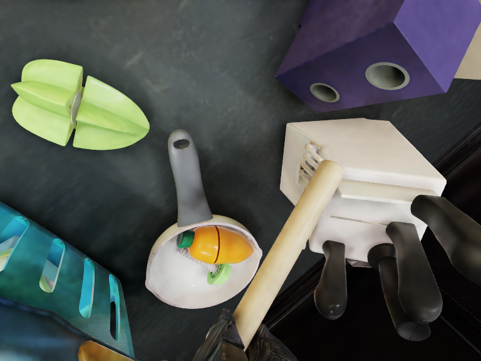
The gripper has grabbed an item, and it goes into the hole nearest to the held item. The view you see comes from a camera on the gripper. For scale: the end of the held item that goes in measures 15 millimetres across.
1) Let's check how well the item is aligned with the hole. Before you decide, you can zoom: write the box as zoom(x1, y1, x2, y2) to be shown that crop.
zoom(211, 0, 481, 270)
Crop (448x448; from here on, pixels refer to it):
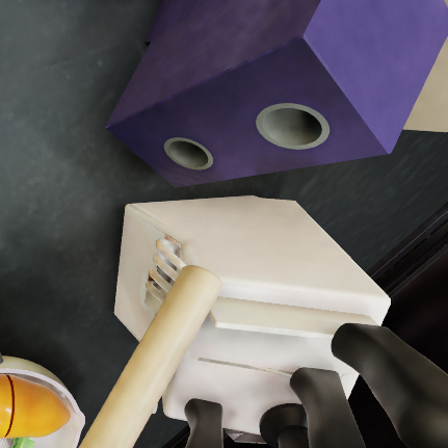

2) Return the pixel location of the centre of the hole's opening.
(291, 127)

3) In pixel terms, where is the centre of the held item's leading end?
(203, 274)

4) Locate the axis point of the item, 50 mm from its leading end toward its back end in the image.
(133, 401)

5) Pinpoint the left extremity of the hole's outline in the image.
(262, 119)

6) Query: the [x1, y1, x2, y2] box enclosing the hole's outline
[262, 108, 322, 145]

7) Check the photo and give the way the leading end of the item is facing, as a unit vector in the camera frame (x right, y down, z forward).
[0.51, -0.85, 0.10]

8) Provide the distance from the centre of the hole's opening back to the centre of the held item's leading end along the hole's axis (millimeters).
56.8 mm

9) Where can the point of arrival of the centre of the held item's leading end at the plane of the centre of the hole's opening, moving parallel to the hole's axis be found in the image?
(274, 134)

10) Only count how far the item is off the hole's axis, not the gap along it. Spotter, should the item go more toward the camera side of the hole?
Yes

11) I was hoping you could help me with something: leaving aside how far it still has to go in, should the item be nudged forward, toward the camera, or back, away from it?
forward

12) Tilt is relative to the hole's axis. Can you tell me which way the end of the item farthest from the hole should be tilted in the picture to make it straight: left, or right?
Right

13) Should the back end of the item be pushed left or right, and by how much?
Right, 2.2°

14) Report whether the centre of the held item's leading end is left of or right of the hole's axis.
Left

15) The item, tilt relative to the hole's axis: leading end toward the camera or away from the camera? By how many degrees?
Away, 2.5°
